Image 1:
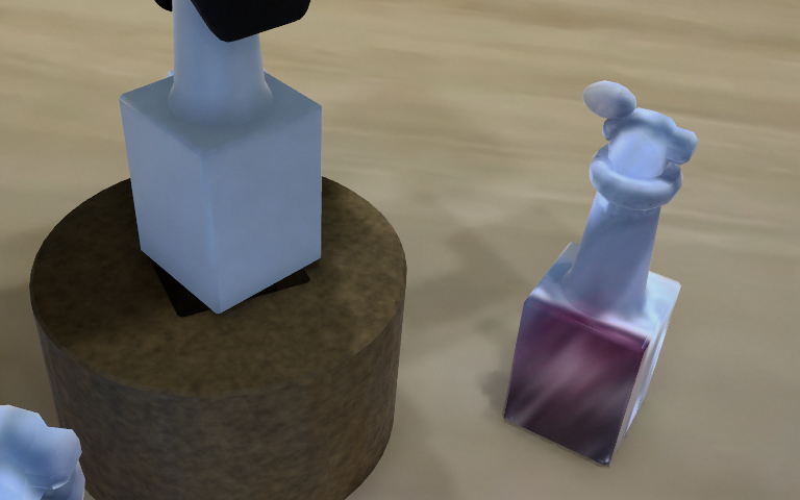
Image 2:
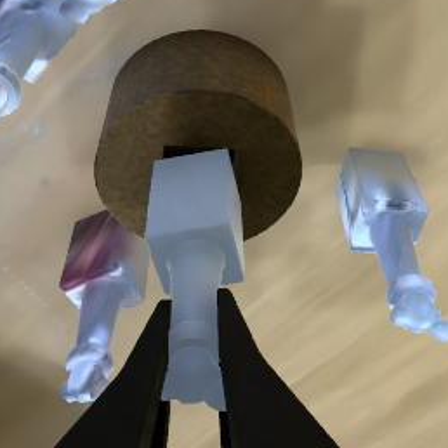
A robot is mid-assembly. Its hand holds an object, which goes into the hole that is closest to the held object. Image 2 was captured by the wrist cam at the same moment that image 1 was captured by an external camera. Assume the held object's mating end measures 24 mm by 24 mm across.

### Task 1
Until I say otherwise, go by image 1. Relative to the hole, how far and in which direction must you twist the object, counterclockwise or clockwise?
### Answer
Twist it 17° clockwise.

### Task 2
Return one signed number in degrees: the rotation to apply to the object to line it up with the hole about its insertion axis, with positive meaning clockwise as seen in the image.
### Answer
17

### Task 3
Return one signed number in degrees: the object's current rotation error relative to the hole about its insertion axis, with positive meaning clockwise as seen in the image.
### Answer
-17

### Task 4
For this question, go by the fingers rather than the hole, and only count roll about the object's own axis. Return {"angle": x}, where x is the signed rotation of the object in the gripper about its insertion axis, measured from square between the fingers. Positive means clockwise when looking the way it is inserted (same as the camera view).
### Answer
{"angle": -12}

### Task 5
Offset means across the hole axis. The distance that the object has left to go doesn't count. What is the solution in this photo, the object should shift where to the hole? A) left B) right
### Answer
A
